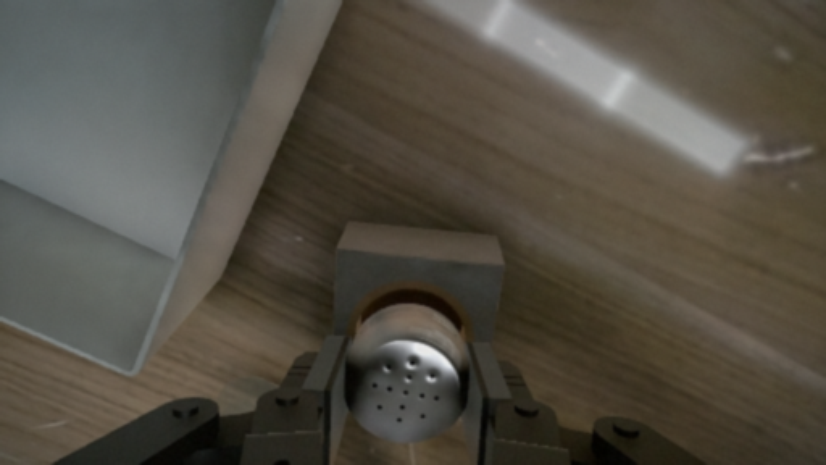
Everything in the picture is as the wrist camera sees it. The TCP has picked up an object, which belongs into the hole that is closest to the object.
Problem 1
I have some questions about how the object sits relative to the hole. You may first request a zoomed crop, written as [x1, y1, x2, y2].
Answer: [310, 170, 590, 450]
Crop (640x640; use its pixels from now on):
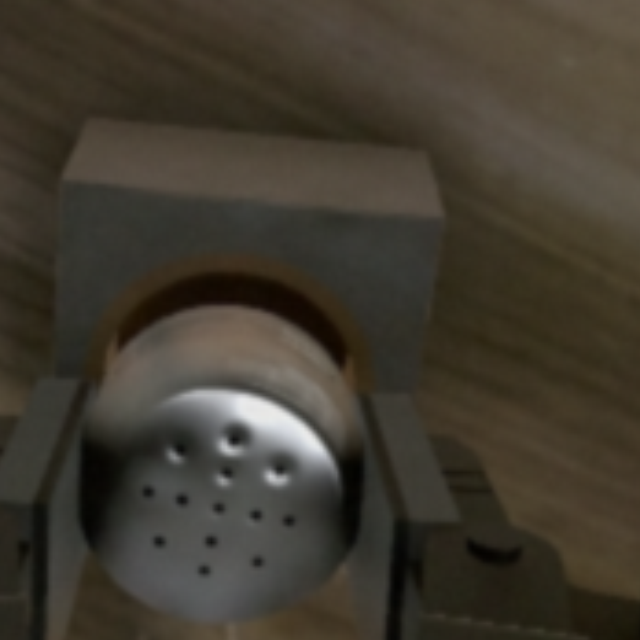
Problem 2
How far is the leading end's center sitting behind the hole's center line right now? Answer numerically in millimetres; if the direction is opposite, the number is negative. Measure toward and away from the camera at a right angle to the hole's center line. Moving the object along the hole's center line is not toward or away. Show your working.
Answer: Leading end at [223, 429], hole at [228, 383]
Gap along the axis ≈ 17.0 mm
Pushed straight in, it lands at [229, 360]
Its miss has a component of 22.5 px toward the viewer
Scale that way ≈ 6.14 px/mm
Offset = 22.5 / 6.14 = 3.7 mm
=> -3.7
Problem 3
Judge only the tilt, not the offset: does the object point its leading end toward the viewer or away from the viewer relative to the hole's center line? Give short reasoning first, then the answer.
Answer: If it were straight, the object would be seen about 34° from end-on
It's seen about 24° from end-on
Its rear end leans 34 - 24 = 10° toward the viewer, so its leading end points away from the viewer
=> away
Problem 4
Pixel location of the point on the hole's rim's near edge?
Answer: [238, 271]
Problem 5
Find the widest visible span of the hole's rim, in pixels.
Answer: 249 px
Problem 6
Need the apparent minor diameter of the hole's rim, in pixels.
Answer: 214 px
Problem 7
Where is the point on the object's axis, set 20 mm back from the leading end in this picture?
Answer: [219, 505]
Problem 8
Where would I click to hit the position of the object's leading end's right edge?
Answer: [353, 440]
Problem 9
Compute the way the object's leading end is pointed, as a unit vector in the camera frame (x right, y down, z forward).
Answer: [0.02, -0.20, 0.98]
